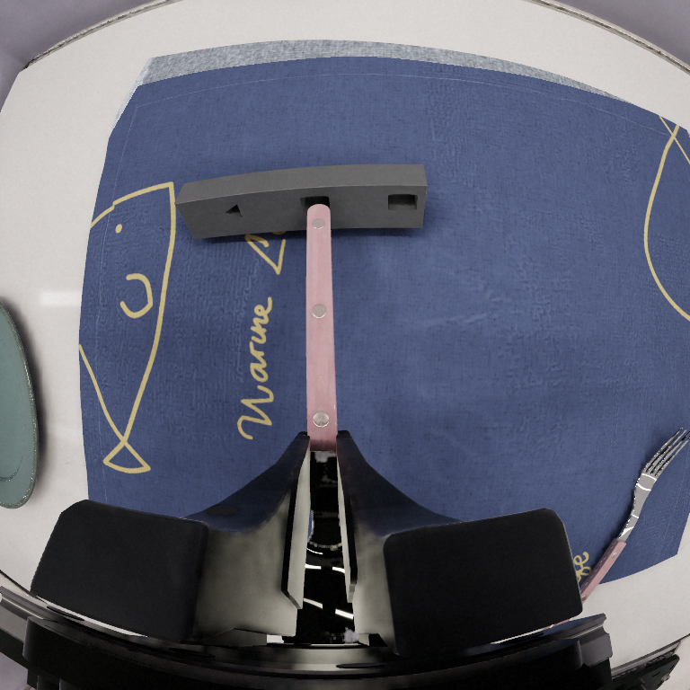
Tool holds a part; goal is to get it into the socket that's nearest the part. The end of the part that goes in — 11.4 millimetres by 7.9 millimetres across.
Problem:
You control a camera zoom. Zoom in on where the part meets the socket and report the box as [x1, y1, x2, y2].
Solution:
[270, 160, 410, 300]
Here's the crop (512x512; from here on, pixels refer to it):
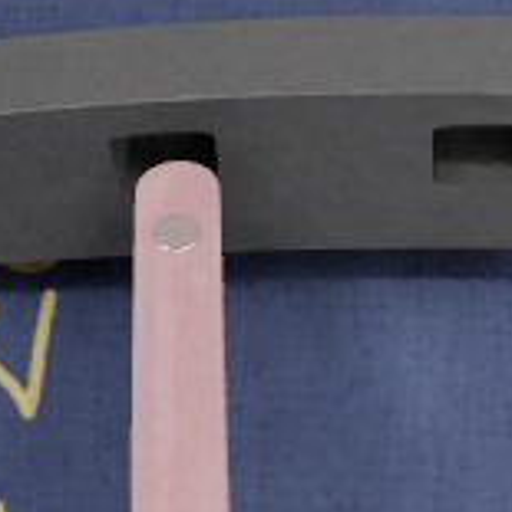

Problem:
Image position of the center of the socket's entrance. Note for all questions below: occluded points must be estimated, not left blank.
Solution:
(165, 163)

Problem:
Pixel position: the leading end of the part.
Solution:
(178, 175)

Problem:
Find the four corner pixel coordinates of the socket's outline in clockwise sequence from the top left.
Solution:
(106, 136), (213, 130), (222, 189), (120, 195)

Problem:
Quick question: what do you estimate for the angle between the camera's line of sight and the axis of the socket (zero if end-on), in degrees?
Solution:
42

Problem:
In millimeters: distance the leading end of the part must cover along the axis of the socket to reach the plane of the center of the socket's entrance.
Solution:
9.4 mm

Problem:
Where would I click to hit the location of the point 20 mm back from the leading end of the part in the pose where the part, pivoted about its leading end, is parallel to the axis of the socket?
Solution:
(165, 278)

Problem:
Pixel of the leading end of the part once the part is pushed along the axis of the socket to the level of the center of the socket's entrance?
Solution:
(184, 132)

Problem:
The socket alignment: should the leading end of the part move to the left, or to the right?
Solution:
Left

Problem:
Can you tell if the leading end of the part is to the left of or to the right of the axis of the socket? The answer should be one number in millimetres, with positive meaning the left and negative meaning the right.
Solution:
-2.1

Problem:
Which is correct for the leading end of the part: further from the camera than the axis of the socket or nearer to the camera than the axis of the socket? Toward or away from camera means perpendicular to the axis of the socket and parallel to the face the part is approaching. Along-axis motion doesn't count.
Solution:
Nearer

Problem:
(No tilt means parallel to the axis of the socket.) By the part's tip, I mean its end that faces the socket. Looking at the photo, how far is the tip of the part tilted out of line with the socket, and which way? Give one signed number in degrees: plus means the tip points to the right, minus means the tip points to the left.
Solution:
-6°

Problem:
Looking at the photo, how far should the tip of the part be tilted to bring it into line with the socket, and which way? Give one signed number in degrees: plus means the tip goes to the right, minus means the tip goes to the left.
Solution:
6°

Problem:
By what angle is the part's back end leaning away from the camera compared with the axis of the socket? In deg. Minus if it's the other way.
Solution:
+7

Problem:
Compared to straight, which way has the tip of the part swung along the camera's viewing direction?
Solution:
Toward the camera

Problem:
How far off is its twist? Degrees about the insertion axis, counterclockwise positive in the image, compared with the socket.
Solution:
-6

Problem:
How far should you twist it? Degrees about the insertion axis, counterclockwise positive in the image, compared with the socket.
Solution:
+6
